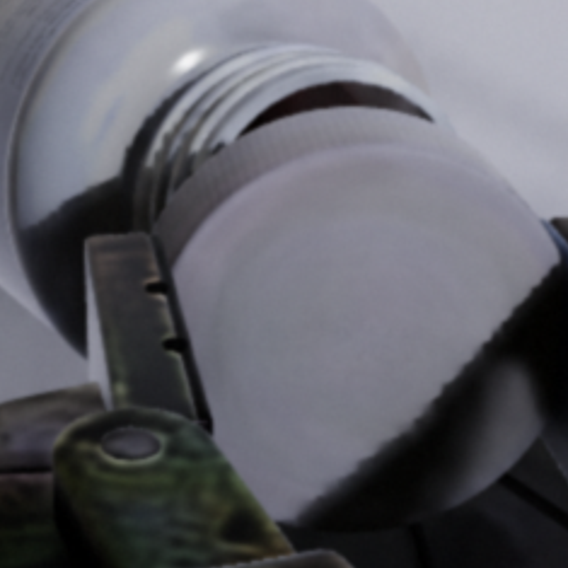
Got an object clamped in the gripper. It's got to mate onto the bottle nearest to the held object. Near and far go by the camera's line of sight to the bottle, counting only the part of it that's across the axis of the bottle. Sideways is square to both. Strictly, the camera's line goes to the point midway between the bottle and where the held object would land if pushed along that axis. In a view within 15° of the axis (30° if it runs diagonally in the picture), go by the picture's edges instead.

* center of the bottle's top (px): [336, 225]
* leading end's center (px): [337, 299]
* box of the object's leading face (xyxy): [135, 106, 538, 479]
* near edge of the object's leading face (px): [163, 208]
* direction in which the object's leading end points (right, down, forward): [-0.02, -0.29, 0.96]
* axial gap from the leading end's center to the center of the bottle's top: 1.3 cm
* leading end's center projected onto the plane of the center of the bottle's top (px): [277, 268]
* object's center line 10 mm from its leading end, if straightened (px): [388, 325]
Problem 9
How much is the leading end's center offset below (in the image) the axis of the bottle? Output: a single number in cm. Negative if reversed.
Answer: 0.7
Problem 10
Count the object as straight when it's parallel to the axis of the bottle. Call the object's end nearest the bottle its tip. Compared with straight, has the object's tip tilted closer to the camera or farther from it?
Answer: Farther from the camera.
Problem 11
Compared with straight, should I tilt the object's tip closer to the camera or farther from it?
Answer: Closer to the camera.
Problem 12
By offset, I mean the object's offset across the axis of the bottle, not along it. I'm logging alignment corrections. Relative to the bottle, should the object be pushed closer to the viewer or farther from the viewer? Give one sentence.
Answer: It should be pushed farther from the viewer.
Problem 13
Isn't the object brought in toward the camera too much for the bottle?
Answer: Yes
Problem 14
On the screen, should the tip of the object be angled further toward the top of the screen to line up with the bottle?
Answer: No
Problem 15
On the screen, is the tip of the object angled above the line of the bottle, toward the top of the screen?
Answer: Yes
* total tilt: 18 degrees
